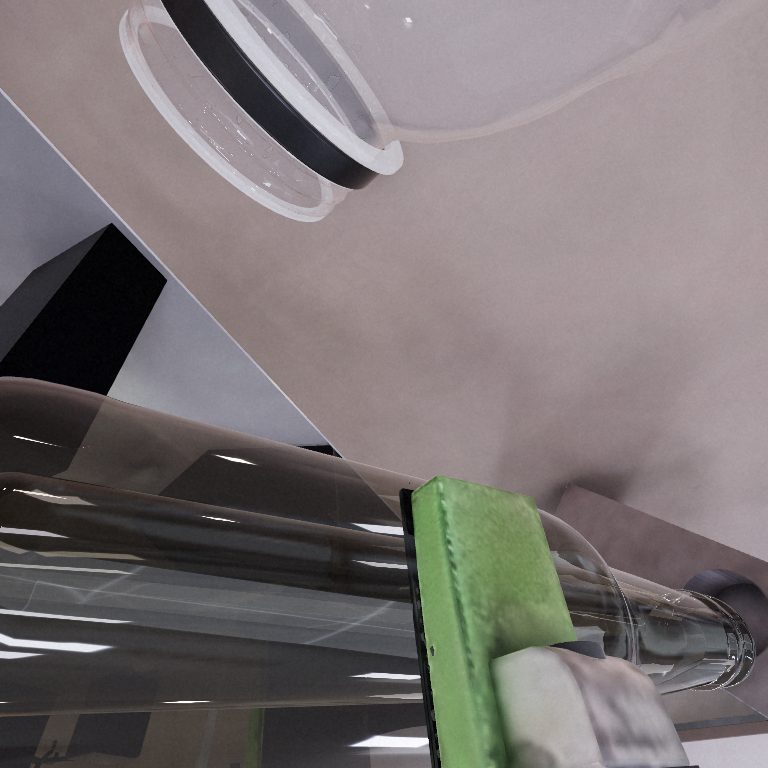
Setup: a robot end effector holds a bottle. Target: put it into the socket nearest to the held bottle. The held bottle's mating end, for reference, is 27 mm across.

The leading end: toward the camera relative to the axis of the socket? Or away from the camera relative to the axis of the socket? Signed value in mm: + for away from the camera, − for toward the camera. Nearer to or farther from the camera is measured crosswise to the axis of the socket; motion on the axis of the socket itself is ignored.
-0.5
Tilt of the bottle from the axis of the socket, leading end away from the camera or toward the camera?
away
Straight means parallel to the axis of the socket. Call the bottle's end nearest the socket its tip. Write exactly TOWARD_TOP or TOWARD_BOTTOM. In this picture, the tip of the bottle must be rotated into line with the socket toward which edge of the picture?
TOWARD_BOTTOM
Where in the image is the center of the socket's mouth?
[722, 613]
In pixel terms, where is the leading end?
[710, 639]
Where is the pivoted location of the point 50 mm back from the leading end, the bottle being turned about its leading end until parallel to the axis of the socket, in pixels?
[615, 602]
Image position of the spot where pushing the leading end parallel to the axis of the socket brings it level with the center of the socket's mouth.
[717, 642]
